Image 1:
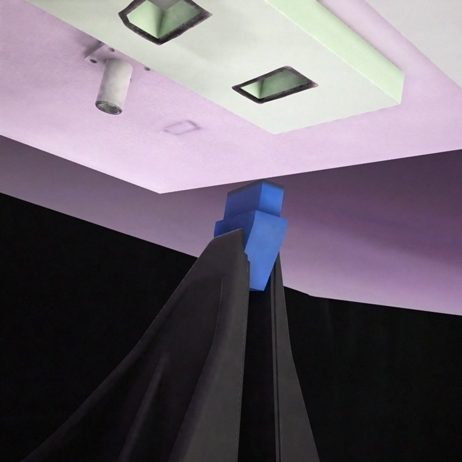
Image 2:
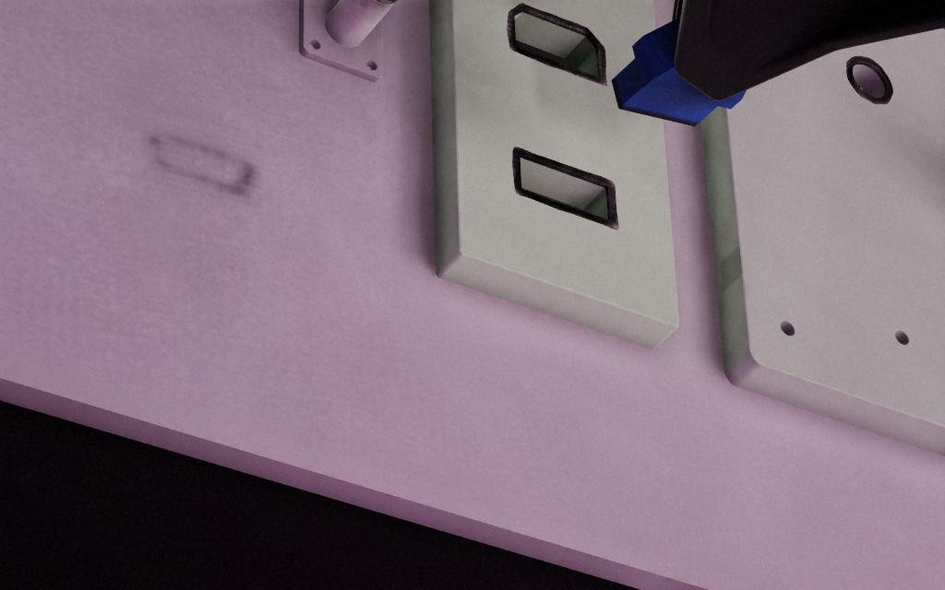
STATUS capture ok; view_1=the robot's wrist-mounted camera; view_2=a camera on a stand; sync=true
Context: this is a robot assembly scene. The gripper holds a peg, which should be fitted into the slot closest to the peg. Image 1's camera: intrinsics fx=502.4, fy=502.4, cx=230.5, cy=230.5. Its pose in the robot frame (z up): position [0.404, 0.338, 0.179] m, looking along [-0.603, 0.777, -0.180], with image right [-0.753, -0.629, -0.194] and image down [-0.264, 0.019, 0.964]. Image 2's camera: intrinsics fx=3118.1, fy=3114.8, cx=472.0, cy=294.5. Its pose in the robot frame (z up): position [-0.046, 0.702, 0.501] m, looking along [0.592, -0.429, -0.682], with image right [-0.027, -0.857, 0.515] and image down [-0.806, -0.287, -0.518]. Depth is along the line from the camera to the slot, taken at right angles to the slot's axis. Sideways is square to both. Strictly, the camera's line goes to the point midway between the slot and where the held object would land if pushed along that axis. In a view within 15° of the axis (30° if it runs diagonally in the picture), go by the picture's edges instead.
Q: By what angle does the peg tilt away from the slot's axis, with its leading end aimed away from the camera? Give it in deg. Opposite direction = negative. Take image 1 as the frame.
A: 2
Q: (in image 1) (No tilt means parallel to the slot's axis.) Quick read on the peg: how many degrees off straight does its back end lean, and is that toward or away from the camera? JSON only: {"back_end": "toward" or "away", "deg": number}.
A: {"back_end": "toward", "deg": 2}
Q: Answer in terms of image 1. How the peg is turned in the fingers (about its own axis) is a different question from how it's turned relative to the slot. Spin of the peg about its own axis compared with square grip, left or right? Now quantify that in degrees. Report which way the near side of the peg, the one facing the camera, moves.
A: 14° left
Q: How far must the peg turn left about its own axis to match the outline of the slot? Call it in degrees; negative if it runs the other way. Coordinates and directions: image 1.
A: -11
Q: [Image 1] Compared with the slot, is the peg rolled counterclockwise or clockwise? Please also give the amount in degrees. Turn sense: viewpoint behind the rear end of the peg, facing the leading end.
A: 11° counterclockwise
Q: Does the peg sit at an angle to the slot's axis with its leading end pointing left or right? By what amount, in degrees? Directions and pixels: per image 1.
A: 2° left
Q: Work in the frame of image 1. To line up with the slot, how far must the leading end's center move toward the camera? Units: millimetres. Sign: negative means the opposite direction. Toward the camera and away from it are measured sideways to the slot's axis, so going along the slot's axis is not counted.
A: -0.2
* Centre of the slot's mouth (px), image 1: (272, 86)
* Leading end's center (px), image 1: (254, 189)
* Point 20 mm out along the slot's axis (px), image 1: (259, 155)
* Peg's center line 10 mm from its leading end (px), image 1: (248, 225)
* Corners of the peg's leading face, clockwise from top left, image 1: (227, 192), (262, 178), (284, 185), (247, 198)
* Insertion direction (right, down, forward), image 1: [0.19, -0.96, 0.18]
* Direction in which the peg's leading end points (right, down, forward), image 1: [0.16, -0.96, 0.22]
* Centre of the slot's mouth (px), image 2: (565, 187)
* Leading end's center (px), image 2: (653, 103)
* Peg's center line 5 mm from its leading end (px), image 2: (669, 88)
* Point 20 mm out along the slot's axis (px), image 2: (622, 129)
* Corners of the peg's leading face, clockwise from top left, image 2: (611, 79), (687, 98), (695, 126), (618, 108)
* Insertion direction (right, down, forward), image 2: [-0.52, 0.52, 0.68]
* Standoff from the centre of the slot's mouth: 29.6 mm
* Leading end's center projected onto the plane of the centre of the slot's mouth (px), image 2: (567, 189)
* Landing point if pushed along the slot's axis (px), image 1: (274, 86)
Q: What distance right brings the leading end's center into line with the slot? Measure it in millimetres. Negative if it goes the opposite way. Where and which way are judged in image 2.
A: -0.6
